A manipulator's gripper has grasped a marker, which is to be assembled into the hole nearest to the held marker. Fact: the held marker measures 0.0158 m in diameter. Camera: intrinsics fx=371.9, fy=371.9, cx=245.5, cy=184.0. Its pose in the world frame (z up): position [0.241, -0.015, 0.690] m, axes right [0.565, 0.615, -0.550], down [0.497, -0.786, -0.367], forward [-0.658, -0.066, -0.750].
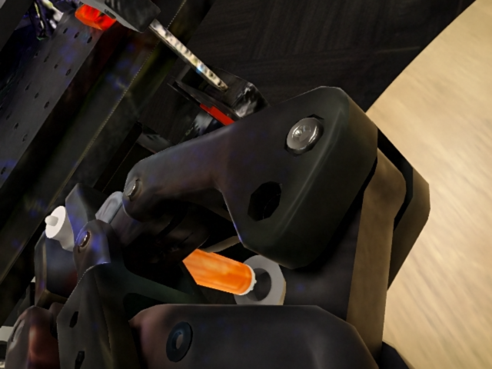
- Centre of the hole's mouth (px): [257, 284]
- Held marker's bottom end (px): [247, 281]
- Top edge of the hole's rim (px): [261, 268]
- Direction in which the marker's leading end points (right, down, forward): [0.58, 0.37, 0.73]
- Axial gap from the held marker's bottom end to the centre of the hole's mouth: 2 mm
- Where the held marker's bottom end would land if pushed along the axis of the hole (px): [249, 281]

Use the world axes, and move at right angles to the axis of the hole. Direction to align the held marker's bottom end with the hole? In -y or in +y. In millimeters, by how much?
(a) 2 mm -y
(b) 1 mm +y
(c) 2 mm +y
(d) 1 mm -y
c

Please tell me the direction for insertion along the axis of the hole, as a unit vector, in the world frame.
[0.00, 0.00, -1.00]

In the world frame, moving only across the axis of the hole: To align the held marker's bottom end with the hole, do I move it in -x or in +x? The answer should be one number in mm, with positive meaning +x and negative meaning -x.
5

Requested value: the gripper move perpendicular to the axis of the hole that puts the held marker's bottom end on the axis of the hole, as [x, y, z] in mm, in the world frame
[4.9, 2.4, 0.0]

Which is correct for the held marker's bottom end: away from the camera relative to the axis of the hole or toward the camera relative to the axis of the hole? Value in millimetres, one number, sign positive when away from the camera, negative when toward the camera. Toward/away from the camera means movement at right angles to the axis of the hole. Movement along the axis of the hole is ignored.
5
